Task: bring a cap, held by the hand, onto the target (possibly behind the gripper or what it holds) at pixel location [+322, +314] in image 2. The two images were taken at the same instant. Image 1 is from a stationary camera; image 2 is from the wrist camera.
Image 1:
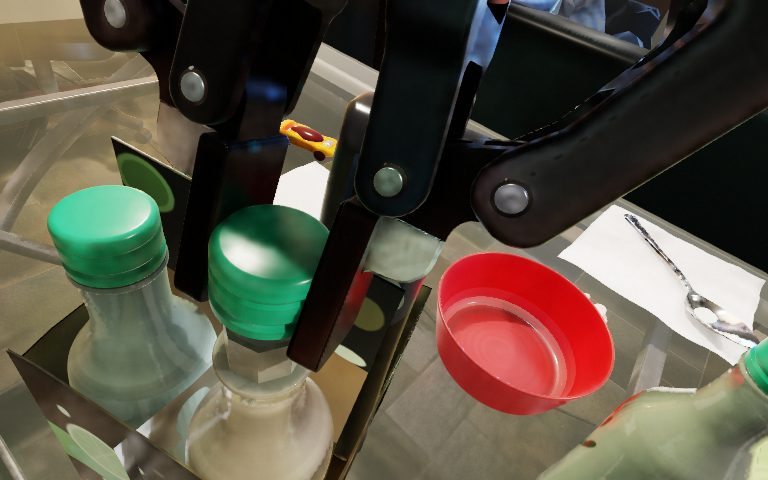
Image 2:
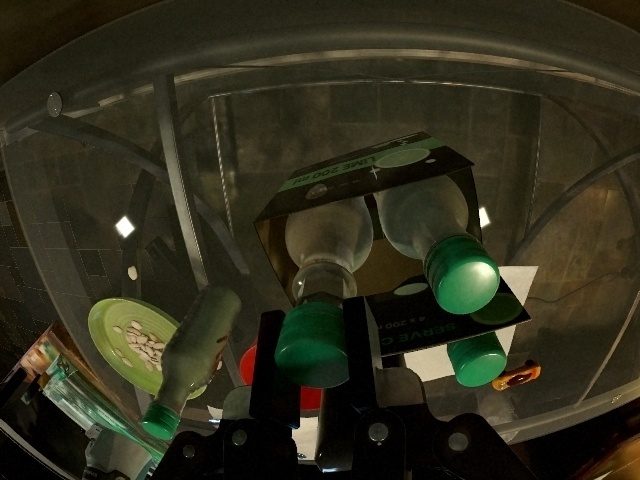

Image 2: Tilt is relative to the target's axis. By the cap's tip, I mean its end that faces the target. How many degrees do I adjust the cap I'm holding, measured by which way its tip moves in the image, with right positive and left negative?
-2°
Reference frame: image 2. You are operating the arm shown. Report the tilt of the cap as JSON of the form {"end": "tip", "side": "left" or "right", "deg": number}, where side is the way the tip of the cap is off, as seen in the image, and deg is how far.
{"end": "tip", "side": "right", "deg": 2}
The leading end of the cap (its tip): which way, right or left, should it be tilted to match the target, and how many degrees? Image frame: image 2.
Left, 2°
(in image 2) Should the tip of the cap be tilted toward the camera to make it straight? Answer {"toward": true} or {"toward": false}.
{"toward": false}
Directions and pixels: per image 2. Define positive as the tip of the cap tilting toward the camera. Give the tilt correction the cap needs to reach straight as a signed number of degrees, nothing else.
-3
